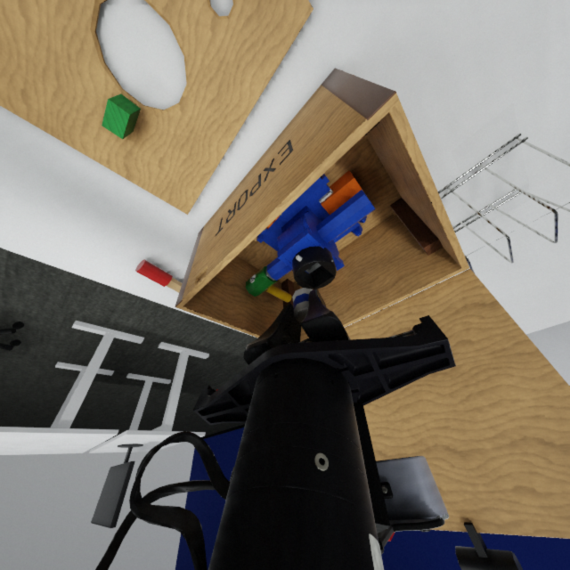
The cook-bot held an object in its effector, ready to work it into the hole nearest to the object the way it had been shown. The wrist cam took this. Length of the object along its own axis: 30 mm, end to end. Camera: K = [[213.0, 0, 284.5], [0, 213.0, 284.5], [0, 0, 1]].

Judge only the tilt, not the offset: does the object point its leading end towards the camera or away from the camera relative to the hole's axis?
Away
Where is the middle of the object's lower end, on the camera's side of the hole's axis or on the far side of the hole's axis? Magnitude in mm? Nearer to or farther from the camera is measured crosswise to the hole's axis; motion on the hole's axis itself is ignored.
3.8 mm to the far side
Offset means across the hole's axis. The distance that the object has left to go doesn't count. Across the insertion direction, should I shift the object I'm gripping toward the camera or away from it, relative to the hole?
I should shift it toward the camera.
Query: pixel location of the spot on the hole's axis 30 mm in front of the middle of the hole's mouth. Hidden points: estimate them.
(320, 298)
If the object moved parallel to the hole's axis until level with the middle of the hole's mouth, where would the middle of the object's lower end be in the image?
(301, 281)
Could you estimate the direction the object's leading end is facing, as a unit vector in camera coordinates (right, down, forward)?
[-0.03, -0.68, 0.74]
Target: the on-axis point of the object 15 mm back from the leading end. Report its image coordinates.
(305, 305)
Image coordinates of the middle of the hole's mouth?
(315, 276)
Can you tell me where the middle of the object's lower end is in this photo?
(303, 294)
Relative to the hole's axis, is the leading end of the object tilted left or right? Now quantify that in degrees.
1° right
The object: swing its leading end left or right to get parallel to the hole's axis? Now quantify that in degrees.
1° left
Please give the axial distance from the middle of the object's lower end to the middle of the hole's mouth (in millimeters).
18.2
